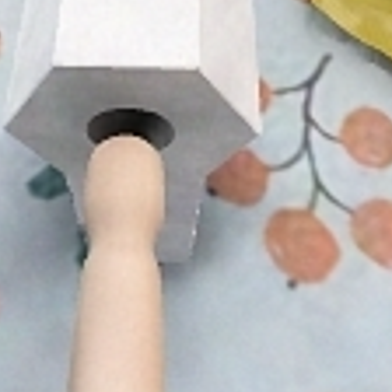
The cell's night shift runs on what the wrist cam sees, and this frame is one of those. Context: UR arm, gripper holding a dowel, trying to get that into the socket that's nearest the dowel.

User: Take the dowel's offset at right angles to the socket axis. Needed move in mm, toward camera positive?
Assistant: -9.8 mm
